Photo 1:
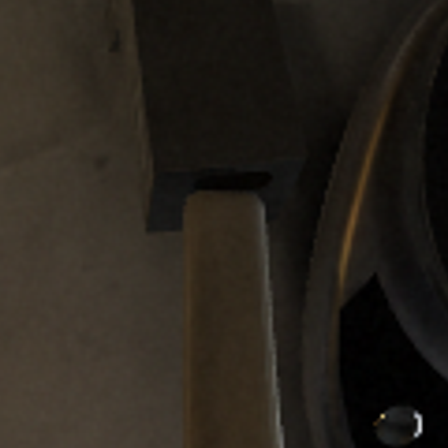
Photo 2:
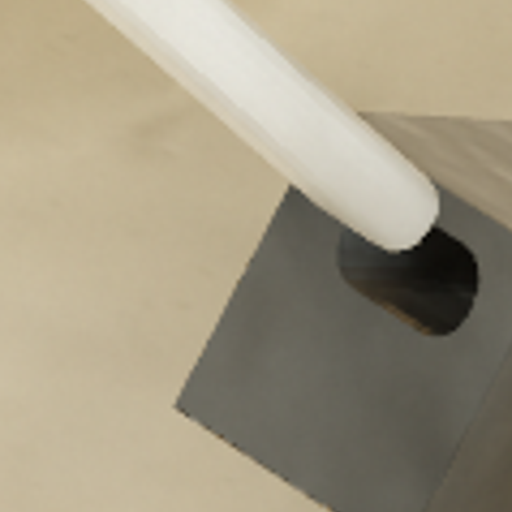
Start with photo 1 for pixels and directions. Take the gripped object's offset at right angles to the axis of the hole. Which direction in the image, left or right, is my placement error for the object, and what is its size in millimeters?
Left, 2.0 mm

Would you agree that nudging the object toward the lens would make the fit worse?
Yes

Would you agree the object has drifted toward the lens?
Yes

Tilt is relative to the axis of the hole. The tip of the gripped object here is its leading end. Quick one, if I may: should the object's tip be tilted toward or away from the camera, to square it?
Toward

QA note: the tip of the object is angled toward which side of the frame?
Right

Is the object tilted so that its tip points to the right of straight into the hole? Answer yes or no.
yes

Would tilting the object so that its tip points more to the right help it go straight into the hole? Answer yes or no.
no
